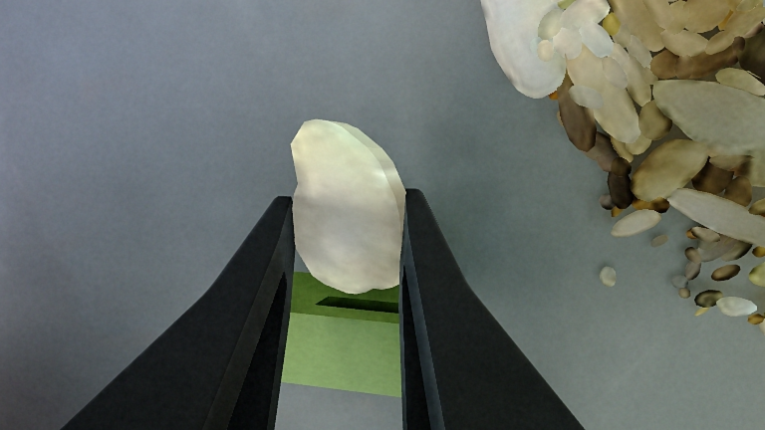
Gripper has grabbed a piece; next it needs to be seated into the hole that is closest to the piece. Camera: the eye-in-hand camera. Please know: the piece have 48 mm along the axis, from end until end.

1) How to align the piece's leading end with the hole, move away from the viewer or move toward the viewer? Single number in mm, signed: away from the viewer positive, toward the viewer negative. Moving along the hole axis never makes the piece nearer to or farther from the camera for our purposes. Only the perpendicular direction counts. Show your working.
Leading end at (359, 291), hole at (368, 305)
Gap along the axis ≈ 9.0 mm
Pushed straight in, it lands at (363, 315)
Its miss has a component of 9.7 px toward the viewer
Scale that way ≈ 3.27 px/mm
Offset = 9.7 / 3.27 = 3.0 mm
Answer: 3.0
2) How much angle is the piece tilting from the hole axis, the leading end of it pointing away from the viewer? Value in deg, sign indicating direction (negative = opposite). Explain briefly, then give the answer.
If it were straight, the piece would be seen about 40° from end-on
It's seen about 39° from end-on
Its back end leans 40 - 39 = 1° toward the viewer, so its leading end points away from the viewer
Answer: 1
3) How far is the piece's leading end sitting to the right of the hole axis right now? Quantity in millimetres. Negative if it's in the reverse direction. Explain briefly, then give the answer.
Leading end at (359, 291), hole at (368, 305)
Gap along the axis ≈ 9.0 mm
Pushed straight in, it lands at (363, 315)
Its miss has a component of 6.8 px to the left
Scale that way ≈ 4.14 px/mm
Offset = 6.8 / 4.14 = 1.6 mm
Answer: -1.6
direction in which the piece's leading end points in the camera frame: [0.07, 0.72, 0.69]
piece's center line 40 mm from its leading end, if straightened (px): (337, 152)
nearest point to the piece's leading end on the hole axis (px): (364, 281)
